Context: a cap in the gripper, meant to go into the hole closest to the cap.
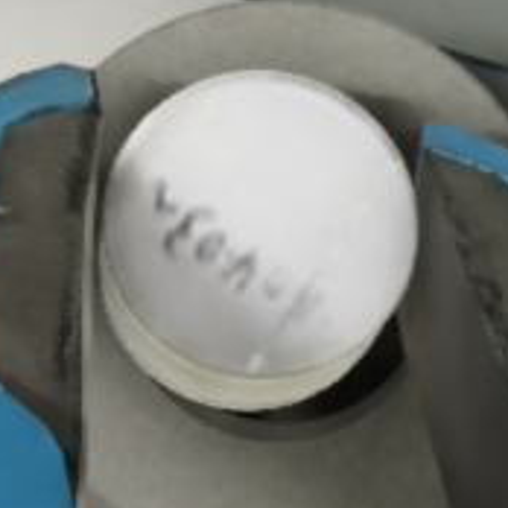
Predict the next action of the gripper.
Swing the cap's rear end 8.1° to the left and 16.8° toward the bottom of the picture, pivoting on its leading end. Move the cap 3.7 mm to the right and 3.8 mm toward the bottom of the picture. Then slide it straight in.
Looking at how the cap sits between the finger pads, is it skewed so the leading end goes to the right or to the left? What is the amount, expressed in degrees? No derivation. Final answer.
0.0°
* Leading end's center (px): [247, 260]
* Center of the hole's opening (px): [277, 282]
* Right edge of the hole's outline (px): [438, 283]
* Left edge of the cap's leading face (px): [98, 255]
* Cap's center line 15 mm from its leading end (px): [256, 235]
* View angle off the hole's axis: 6.1°
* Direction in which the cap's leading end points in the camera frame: [-0.10, 0.28, 0.96]
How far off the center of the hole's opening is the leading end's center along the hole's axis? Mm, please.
Can't tell exactly when looking along the axis: probably 0 to 13 mm. A side view would settle it.
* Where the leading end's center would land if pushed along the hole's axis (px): [252, 256]
